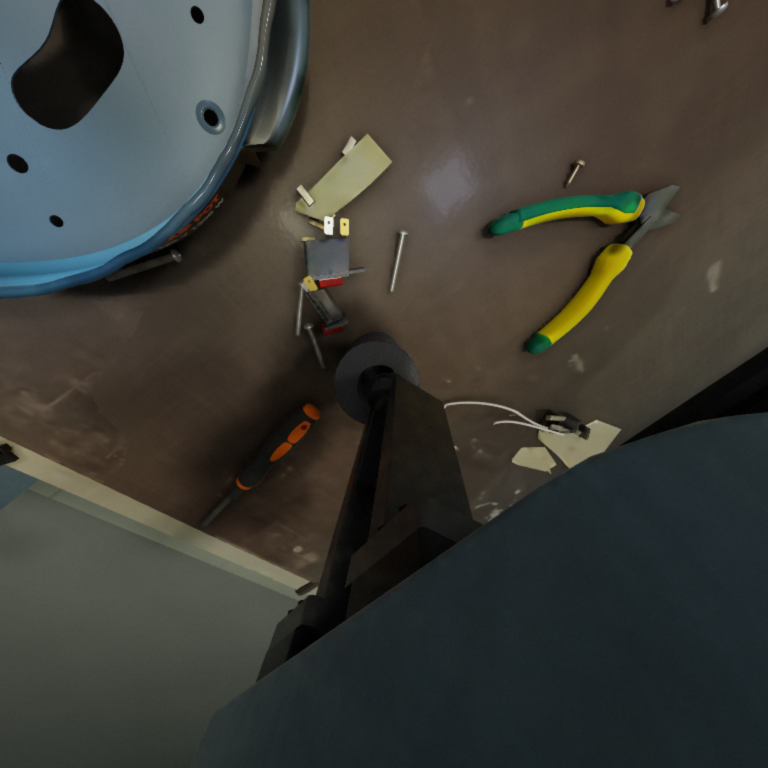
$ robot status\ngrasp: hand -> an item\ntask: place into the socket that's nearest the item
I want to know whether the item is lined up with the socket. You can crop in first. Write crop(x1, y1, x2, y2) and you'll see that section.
crop(330, 340, 430, 440)
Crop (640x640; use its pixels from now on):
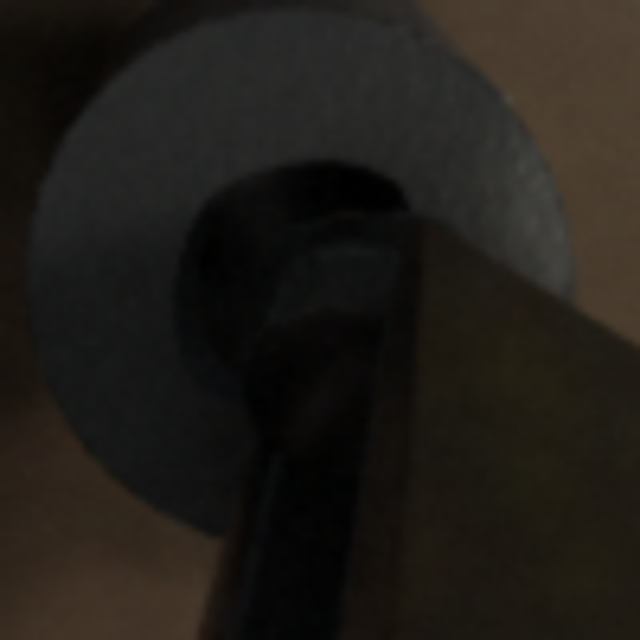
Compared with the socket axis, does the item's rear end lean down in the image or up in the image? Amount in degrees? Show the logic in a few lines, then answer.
Leading end at (362, 322)
20 mm back along its center line: (322, 432)
If it were straight, that would be at (343, 362)
The difference has a component of 72.5 px down in the image
At about 12.95 px/mm, that's 72.5 / 12.95 = 5.6 mm
Its rear end leans asin(5.6 / 20) = 16° that way, so its leading end points up in the image
Final answer: 16° down
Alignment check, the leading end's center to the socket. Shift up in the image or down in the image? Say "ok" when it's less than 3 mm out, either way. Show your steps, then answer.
Leading end at (362, 322), socket at (294, 284)
Gap along the axis ≈ 8.0 mm
Pushed straight in, it lands at (368, 308)
Its miss has a component of 23.3 px down in the image
Scale that way ≈ 10.79 px/mm
Offset = 23.3 / 10.79 = 2.2 mm
Final answer: ok
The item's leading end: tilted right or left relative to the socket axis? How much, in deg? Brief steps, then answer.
Leading end at (362, 322)
20 mm back along its center line: (322, 432)
If it were straight, that would be at (343, 362)
The difference has a component of 21.6 px left
At about 13.13 px/mm, that's 21.6 / 13.13 = 1.6 mm
Its rear end leans asin(1.6 / 20) = 5° that way, so its leading end points right
Final answer: 5° right
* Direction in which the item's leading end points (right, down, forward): [0.16, -0.40, 0.90]
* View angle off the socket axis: 10°
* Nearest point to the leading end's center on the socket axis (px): (284, 296)
